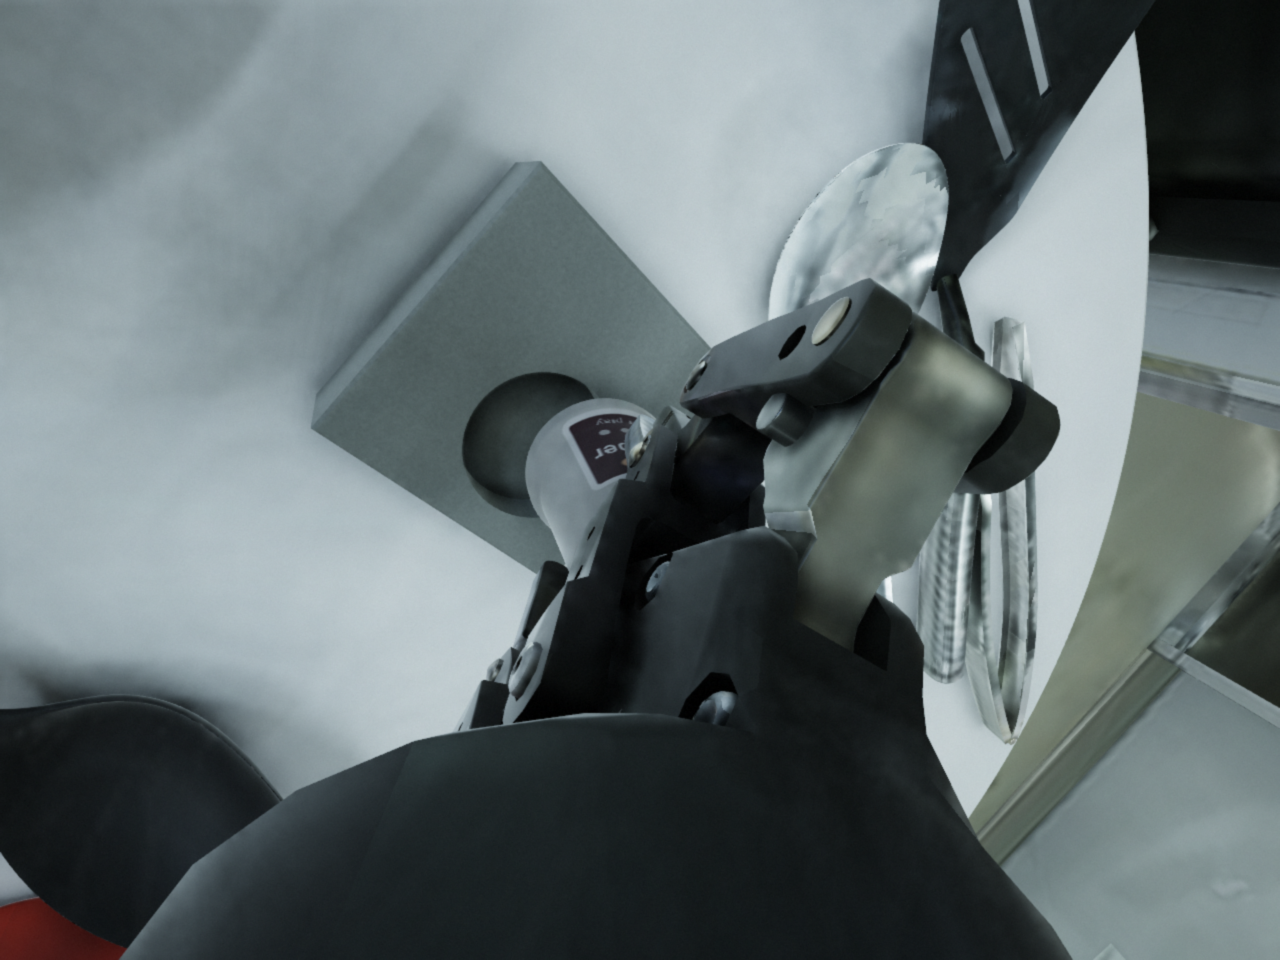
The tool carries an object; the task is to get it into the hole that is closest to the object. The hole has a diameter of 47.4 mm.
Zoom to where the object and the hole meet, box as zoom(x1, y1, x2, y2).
zoom(360, 250, 730, 620)
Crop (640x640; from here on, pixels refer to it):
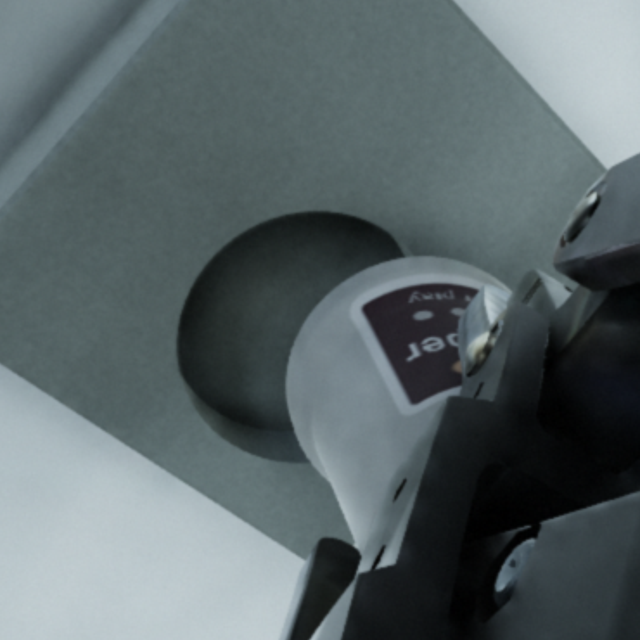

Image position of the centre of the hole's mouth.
(313, 342)

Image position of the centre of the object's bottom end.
(415, 377)

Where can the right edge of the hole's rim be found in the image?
(440, 324)

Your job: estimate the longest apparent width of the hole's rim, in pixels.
267 px

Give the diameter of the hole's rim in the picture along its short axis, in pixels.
245 px

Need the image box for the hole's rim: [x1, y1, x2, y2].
[176, 211, 439, 462]

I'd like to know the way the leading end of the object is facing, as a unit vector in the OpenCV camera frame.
[-0.26, -0.44, 0.86]

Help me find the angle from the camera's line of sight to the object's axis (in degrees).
29°

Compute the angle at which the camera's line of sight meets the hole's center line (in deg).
25°

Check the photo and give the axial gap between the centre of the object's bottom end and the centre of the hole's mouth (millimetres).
9.6 mm

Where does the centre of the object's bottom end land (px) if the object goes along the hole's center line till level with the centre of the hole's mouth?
(398, 357)

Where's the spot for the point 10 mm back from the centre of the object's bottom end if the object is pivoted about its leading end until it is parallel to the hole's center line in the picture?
(433, 399)

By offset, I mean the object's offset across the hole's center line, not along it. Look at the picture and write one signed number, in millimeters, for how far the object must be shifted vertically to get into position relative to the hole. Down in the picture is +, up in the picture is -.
-5.3 mm

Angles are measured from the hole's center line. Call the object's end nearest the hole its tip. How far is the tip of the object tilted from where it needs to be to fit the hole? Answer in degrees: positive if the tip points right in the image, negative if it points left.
+6°

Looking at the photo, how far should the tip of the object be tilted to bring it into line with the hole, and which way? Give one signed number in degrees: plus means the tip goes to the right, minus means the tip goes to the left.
-6°

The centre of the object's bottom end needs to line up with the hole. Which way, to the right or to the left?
left

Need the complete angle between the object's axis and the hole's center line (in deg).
6°
